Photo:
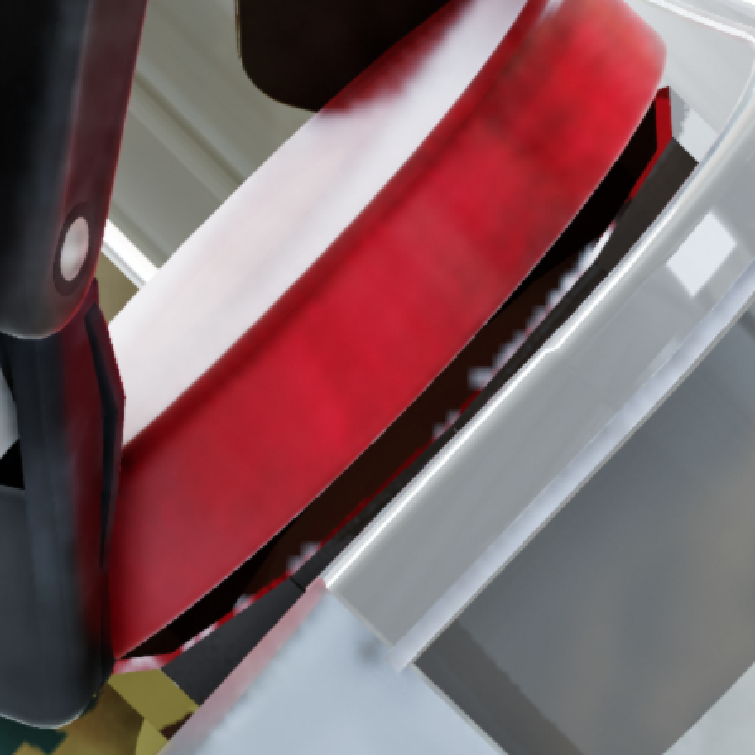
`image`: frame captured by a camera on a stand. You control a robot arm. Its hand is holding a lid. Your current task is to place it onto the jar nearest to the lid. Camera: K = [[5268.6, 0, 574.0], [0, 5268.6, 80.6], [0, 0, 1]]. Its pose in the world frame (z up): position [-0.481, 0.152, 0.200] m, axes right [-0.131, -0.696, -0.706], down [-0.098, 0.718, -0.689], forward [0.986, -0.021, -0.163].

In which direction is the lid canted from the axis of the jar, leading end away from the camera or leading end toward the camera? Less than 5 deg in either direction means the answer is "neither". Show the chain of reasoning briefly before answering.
Leading end at [350, 361]
10 mm back along its center line: [251, 263]
If it were straight, that would be at [250, 265]
The difference has a component of 0.3 px away from the camera
At about 2.02 px/mm, that's 0.3 / 2.02 = 0.1 mm
Its rear end leans asin(0.1 / 10) = 1° that way, so its leading end points toward the camera
Final answer: neither
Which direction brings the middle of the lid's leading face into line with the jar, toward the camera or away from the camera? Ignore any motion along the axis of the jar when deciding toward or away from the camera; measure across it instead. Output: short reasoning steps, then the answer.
Leading end at [350, 361], jar at [383, 375]
Gap along the axis ≈ 1.7 mm
Pushed straight on, it lands at [367, 377]
Its miss has a component of 10.6 px away from the camera
Scale that way ≈ 2.46 px/mm
Offset = 10.6 / 2.46 = 4.3 mm
Final answer: Toward
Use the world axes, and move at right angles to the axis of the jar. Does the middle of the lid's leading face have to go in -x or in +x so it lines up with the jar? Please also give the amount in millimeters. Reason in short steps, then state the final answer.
Move down in the image ≈ -0.9 mm, along [-0.05, 1.00, 0.00]
Move away from the camera ≈ -4.3 mm, along [1.00, 0.05, 0.00]
x: -0.9 × -0.05 + -4.3 × 1.0 = -4.3 mm
Final answer: -x, 4.3 mm
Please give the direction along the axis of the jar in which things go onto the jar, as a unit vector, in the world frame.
[0.00, 0.00, -1.00]
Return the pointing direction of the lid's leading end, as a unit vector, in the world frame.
[-0.02, 0.01, -1.00]
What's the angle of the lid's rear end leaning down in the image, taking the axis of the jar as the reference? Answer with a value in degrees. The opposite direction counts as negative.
-1
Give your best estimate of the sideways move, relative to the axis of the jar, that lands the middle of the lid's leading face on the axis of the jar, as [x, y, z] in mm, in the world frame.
[-4.3, -1.1, 0.0]
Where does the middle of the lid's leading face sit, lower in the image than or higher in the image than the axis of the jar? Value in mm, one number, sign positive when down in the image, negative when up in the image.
0.9
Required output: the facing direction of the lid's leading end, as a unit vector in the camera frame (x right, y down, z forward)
[0.70, 0.70, 0.15]
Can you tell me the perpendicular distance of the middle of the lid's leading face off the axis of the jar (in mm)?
4.4 mm
